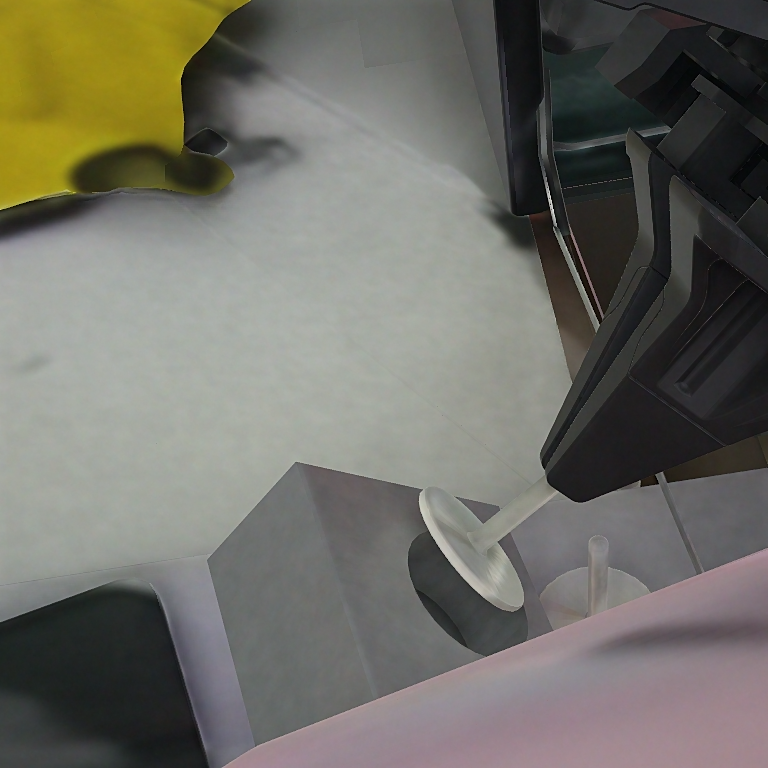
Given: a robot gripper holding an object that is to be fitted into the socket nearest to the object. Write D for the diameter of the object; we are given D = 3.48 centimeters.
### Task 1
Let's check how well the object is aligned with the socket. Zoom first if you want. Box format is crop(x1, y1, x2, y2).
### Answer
crop(290, 410, 570, 690)
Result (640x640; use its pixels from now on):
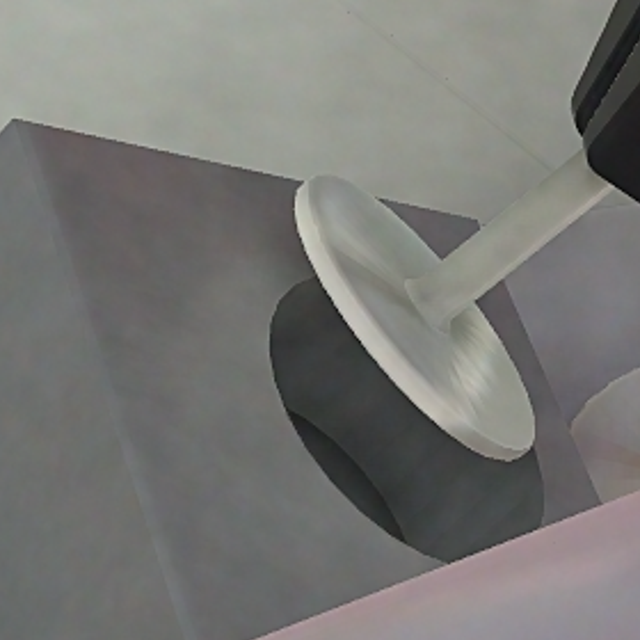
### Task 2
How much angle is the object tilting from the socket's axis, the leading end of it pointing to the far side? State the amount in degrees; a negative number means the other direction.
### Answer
-16
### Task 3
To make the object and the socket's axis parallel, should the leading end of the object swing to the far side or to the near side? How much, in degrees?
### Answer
far side, 16°
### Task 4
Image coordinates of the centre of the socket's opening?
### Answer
(409, 417)
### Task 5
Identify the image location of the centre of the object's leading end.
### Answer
(407, 321)
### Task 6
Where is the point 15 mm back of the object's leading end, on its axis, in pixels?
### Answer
(519, 231)
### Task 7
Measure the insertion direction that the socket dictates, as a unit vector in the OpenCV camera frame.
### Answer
[-0.59, 0.64, 0.49]
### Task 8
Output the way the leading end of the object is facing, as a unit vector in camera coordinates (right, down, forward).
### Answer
[-0.73, 0.63, 0.25]
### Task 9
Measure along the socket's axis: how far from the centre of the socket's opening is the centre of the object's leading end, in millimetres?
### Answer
7.3 mm
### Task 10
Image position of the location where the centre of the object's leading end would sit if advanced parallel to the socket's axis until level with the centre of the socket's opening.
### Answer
(363, 362)
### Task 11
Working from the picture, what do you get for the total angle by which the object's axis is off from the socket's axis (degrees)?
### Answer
17°
